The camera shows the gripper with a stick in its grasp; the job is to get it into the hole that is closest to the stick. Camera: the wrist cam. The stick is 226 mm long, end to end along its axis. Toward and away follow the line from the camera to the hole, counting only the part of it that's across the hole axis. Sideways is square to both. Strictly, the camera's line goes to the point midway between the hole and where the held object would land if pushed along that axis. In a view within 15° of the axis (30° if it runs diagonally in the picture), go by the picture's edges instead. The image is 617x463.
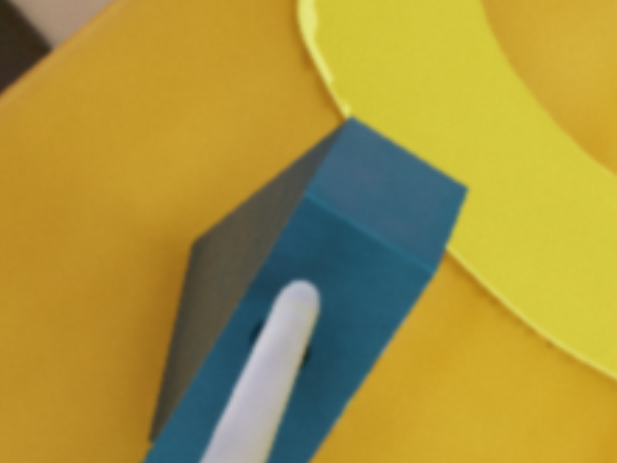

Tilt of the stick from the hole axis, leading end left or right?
left

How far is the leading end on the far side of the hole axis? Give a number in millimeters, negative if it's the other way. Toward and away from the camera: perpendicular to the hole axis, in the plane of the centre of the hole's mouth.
-9

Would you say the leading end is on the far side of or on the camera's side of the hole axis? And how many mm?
camera's side, 9 mm
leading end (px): (303, 293)
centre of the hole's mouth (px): (279, 346)
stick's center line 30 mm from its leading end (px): (252, 417)
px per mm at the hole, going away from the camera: 7.3
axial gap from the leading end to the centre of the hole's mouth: 2 mm
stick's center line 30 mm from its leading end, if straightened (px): (236, 414)
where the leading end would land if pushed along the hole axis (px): (306, 286)
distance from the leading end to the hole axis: 9 mm
